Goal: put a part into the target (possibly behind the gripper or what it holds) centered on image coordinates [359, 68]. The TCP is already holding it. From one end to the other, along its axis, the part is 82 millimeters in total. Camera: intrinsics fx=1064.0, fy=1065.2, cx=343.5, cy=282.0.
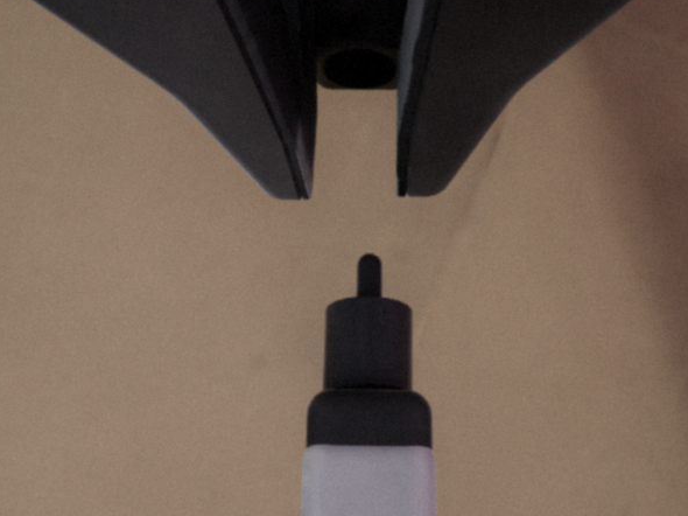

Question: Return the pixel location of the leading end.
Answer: (369, 254)
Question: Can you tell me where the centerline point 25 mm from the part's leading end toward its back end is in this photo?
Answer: (368, 478)
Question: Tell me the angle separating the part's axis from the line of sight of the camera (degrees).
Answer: 66.6°
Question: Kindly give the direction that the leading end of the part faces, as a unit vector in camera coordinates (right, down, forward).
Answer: [0.02, -0.93, 0.37]
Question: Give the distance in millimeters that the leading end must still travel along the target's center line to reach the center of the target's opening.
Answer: 24 mm
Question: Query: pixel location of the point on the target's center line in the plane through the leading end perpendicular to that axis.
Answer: (354, 261)
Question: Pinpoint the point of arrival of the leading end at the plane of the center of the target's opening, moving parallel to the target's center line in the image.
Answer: (374, 56)
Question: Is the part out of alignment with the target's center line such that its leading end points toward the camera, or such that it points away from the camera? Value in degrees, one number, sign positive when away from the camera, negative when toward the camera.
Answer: 9.7
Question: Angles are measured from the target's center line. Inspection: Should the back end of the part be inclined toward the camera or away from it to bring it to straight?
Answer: The back end should be inclined 9.7° away from the camera.
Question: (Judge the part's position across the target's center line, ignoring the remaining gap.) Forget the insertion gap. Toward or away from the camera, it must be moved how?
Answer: Away from the camera
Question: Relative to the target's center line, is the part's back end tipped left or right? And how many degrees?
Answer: right, 0.7°
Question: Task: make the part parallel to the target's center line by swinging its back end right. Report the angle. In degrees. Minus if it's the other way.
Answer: -0.7
